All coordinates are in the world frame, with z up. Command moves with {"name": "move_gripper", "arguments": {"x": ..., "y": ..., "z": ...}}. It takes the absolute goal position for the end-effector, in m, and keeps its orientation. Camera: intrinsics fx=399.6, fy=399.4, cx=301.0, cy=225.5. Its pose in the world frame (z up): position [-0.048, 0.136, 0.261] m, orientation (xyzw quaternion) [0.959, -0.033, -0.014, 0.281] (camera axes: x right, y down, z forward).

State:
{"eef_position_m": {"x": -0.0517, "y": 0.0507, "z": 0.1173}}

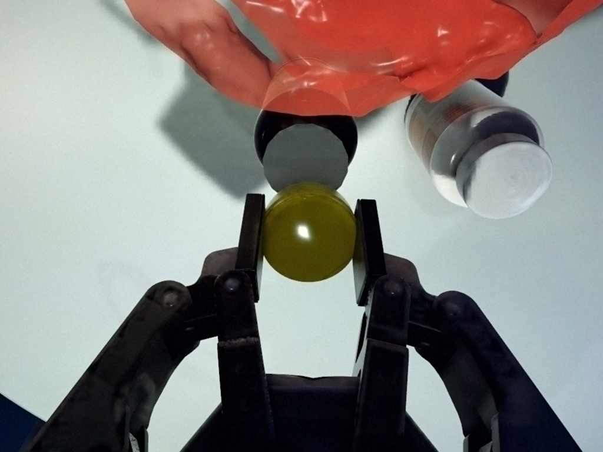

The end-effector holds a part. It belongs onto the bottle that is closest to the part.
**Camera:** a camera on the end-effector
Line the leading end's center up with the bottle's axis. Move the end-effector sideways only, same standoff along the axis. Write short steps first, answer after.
Now at {"x": -0.0517, "y": 0.0507, "z": 0.1173}
Move by {"x": 0.0004, "y": 0.0240, "z": 0.0000}
x: -0.0517 + 0.0004 = -0.0513
y: 0.0507 + 0.0240 = 0.0747
z: 0.1173 + 0.0000 = 0.1173
=> {"name": "move_gripper", "arguments": {"x": -0.0513, "y": 0.0747, "z": 0.1173}}

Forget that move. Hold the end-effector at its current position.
{"name": "move_gripper", "arguments": {"x": -0.0517, "y": 0.0507, "z": 0.1173}}
